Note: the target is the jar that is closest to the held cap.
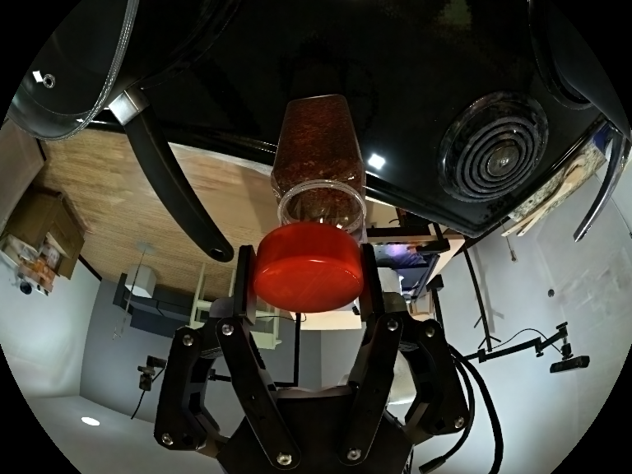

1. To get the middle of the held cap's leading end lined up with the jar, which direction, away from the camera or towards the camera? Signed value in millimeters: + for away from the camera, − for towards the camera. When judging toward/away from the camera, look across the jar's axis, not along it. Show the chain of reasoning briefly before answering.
Leading end at [308, 257], jar at [322, 245]
Gap along the axis ≈ 7.1 mm
Pushed straight on, it lands at [308, 246]
Its miss has a component of 1.7 px away from the camera
Scale that way ≈ 0.93 px/mm
Offset = 1.7 / 0.93 = 1.8 mm
Answer: -1.8

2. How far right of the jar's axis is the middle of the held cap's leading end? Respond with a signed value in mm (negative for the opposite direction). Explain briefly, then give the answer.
Leading end at [308, 257], jar at [322, 245]
Gap along the axis ≈ 7.1 mm
Pushed straight on, it lands at [308, 246]
Its miss has a component of 14.3 px left
Scale that way ≈ 1.78 px/mm
Offset = 14.3 / 1.78 = 8.0 mm
Answer: -8.0

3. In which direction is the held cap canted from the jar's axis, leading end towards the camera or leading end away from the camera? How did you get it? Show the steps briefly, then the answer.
If it were straight, the held cap would be seen about 62° from end-on
It's seen about 53° from end-on
Its rear end leans 62 - 53 = 9° towards the camera, so its leading end points away from the camera
Answer: Away

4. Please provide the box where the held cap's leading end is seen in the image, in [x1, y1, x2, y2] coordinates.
[257, 221, 359, 283]

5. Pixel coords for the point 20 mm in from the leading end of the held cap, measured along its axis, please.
[308, 289]

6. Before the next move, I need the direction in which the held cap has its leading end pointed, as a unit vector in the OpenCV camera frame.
[-0.02, -0.74, 0.67]

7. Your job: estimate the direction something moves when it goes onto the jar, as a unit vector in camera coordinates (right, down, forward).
[0.00, -0.83, 0.55]

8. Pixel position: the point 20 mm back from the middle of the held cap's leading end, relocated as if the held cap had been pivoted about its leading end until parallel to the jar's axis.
[307, 292]
